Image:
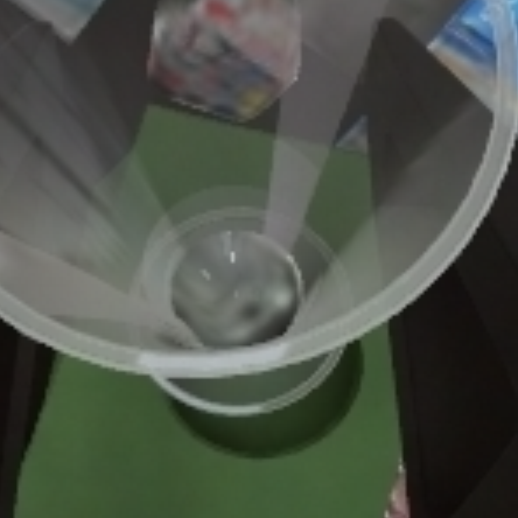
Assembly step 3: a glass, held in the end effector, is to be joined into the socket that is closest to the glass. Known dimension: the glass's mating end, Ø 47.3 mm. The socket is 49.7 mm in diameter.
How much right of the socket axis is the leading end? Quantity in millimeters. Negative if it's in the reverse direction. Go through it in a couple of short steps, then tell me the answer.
Leading end at (239, 310), socket at (260, 365)
Gap along the axis ≈ 33.7 mm
Pushed straight in, it lands at (239, 318)
Its miss has a component of 20.1 px left
Scale that way ≈ 4.12 px/mm
Offset = 20.1 / 4.12 = 4.9 mm
Answer: -4.9
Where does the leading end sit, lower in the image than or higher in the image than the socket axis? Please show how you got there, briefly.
Leading end at (239, 310), socket at (260, 365)
Gap along the axis ≈ 33.7 mm
Pushed straight in, it lands at (239, 318)
Its miss has a component of 47.1 px up in the image
Scale that way ≈ 3.79 px/mm
Offset = 47.1 / 3.79 = 12.4 mm
Answer: Higher
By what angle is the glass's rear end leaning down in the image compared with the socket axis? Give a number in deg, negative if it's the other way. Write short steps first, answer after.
Leading end at (239, 310)
50 mm back along its center line: (232, 269)
If it were straight, that would be at (238, 291)
The difference has a component of 22.1 px up in the image
At about 5.87 px/mm, that's 22.1 / 5.87 = 3.8 mm
Its rear end leans asin(3.8 / 50) = 4° that way, so its leading end points down in the image
Answer: -4
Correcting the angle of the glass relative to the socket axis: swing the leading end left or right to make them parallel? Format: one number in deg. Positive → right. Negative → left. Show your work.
Leading end at (239, 310)
50 mm back along its center line: (232, 269)
If it were straight, that would be at (238, 291)
The difference has a component of 5.5 px left
At about 6.31 px/mm, that's 5.5 / 6.31 = 0.9 mm
Its rear end leans asin(0.9 / 50) = 1° that way, so its leading end points right
Answer: -1
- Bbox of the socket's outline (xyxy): [158, 271, 363, 459]
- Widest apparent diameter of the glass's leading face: 225 px
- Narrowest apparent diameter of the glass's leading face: 205 px
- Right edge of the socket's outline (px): (363, 358)
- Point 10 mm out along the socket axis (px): (261, 364)
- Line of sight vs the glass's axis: 8°
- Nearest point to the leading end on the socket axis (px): (263, 364)
